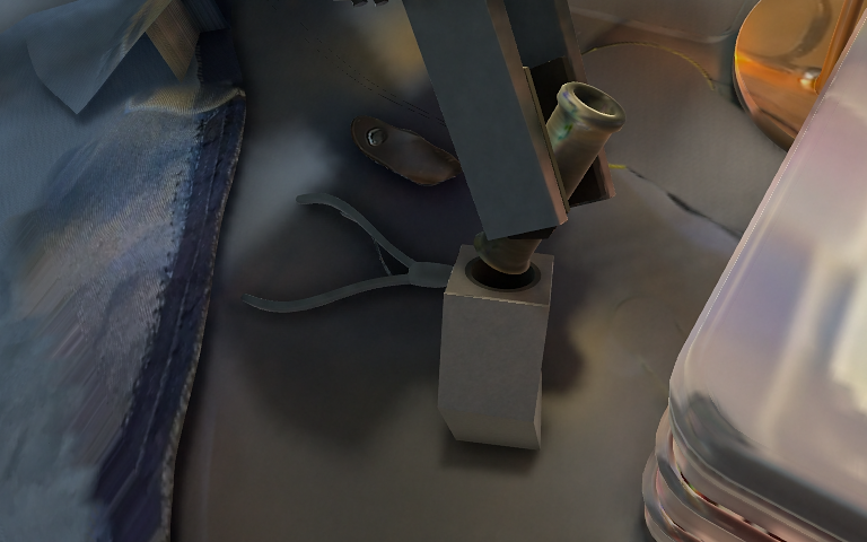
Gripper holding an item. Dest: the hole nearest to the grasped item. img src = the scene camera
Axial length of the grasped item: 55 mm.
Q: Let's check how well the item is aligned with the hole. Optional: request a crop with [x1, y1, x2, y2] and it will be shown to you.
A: [380, 0, 700, 320]
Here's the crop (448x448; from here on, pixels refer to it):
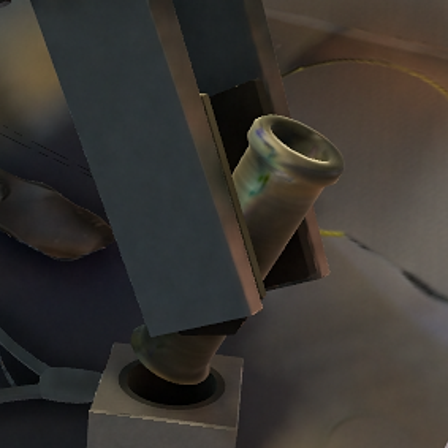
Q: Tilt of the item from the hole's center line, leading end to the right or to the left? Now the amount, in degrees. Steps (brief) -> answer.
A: Leading end at [170, 353]
50 mm back along its center line: [282, 156]
If it were straight, that would be at [193, 122]
The difference has a component of 91.5 px to the right
At about 5.28 px/mm, that's 91.5 / 5.28 = 17.3 mm
Its rear end leans asin(17.3 / 50) = 20° that way, so its leading end points to the left
Answer: left, 20 deg
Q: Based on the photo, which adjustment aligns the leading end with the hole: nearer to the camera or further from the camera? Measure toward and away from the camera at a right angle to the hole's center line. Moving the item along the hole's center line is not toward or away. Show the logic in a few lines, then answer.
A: Leading end at [170, 353], hole at [171, 381]
Gap along the axis ≈ 8.3 mm
Pushed straight in, it lands at [167, 386]
Its miss has a component of 5.6 px nearer to the camera
Scale that way ≈ 2.08 px/mm
Offset = 5.6 / 2.08 = 2.7 mm
Answer: further
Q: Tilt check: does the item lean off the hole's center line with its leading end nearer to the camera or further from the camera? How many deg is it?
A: further, 8 deg
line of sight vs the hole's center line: 62 deg
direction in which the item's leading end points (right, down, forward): [-0.37, 0.73, 0.58]
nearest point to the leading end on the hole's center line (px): [175, 348]
